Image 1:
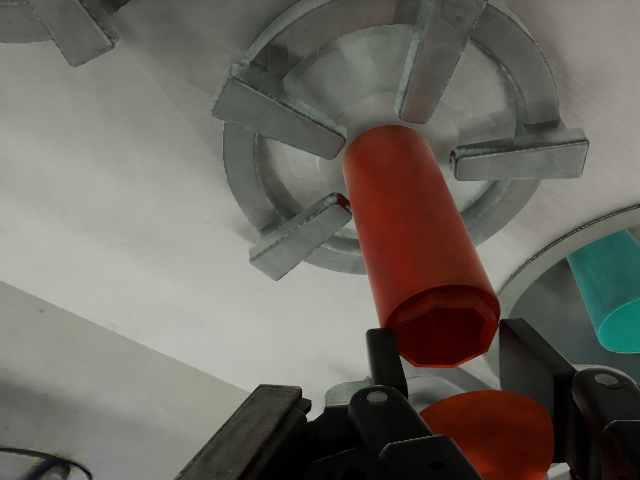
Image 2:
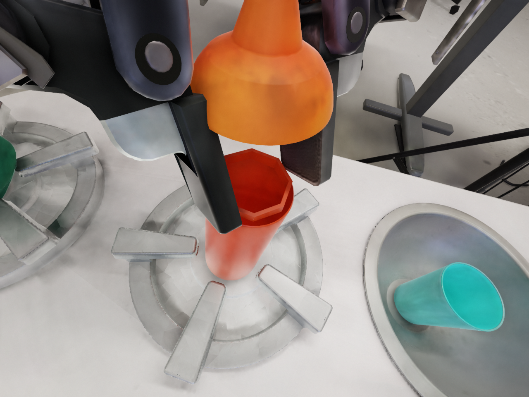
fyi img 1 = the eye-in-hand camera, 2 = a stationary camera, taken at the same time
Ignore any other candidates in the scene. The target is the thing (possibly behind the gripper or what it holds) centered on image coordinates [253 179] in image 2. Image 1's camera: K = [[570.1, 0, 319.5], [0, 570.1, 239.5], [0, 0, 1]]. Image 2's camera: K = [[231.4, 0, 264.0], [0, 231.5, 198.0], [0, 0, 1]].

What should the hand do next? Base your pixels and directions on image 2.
Tilt the gripped lid's rear end 5° right and 5° toward the camera, pivoting on its leading end. Move the gripped lid 2.6 mm toward the camera. Then guide it straight on.
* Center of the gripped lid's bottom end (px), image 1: (474, 438)
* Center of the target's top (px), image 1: (444, 337)
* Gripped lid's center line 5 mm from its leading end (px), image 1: (479, 457)
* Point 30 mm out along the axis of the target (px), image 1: (469, 437)
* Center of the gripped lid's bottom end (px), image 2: (261, 98)
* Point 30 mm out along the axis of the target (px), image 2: (265, 113)
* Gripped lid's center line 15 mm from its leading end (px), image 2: (266, 28)
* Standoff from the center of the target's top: 32.1 mm
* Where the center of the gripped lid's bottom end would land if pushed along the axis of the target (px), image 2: (249, 173)
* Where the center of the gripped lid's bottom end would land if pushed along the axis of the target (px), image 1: (447, 330)
